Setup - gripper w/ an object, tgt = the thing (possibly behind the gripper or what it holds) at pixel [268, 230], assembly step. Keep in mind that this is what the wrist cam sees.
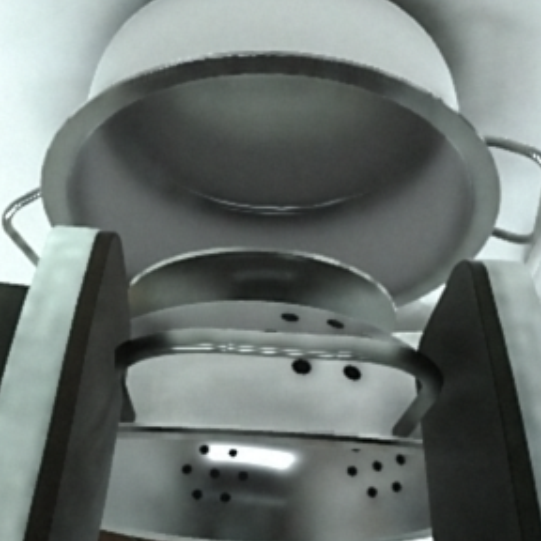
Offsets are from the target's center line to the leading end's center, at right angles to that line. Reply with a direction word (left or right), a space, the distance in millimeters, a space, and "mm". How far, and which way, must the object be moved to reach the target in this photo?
right 1.4 mm
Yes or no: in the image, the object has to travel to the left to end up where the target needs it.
No
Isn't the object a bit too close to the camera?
No
